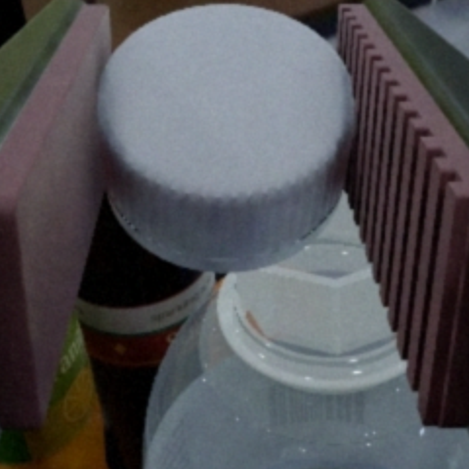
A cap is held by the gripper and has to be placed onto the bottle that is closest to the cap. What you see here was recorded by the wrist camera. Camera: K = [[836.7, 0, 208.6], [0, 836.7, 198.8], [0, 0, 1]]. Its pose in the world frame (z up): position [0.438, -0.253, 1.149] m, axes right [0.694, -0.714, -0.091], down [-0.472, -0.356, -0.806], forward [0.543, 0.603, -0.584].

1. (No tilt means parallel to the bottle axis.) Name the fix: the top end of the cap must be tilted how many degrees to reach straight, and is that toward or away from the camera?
19 degrees away from the camera

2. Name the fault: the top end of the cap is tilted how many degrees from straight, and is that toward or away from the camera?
19 degrees toward the camera

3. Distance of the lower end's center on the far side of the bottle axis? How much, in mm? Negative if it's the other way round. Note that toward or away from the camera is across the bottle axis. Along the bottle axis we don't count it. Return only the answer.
1.6

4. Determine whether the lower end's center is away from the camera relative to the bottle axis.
yes

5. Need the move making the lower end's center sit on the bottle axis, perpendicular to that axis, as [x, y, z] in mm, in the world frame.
[7.5, -10.7, 0.0]

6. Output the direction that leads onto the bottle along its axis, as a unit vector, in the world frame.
[0.00, 0.00, -1.00]

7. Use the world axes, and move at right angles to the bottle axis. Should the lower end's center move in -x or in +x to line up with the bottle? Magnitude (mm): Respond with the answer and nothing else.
7.5 mm +x

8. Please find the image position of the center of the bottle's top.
(327, 222)

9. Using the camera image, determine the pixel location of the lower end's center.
(224, 169)

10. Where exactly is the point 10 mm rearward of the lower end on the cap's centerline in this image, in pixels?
(224, 118)

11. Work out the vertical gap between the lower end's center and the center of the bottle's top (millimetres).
8.1

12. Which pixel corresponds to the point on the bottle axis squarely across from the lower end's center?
(327, 170)

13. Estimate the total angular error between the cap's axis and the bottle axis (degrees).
20
